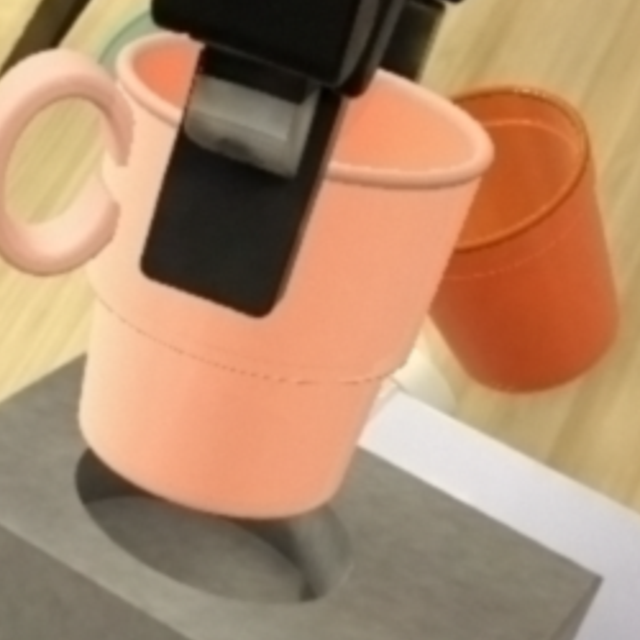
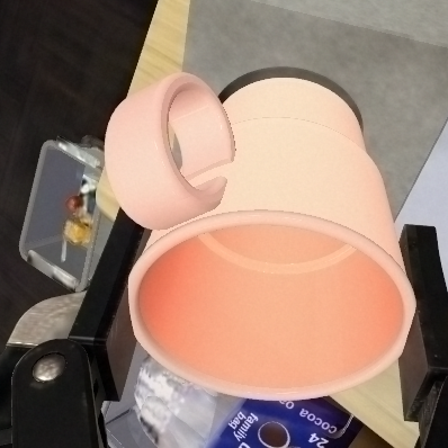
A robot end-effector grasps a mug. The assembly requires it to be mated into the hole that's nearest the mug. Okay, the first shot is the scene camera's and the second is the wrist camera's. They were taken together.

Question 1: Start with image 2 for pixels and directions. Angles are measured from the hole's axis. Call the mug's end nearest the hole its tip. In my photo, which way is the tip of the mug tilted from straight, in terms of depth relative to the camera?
Away from the camera

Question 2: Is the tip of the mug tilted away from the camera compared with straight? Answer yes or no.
yes

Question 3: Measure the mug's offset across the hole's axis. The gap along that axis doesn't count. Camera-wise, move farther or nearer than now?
Farther

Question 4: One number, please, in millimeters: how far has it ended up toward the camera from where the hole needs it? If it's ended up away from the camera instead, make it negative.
+5 mm

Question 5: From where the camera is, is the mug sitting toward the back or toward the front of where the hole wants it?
front
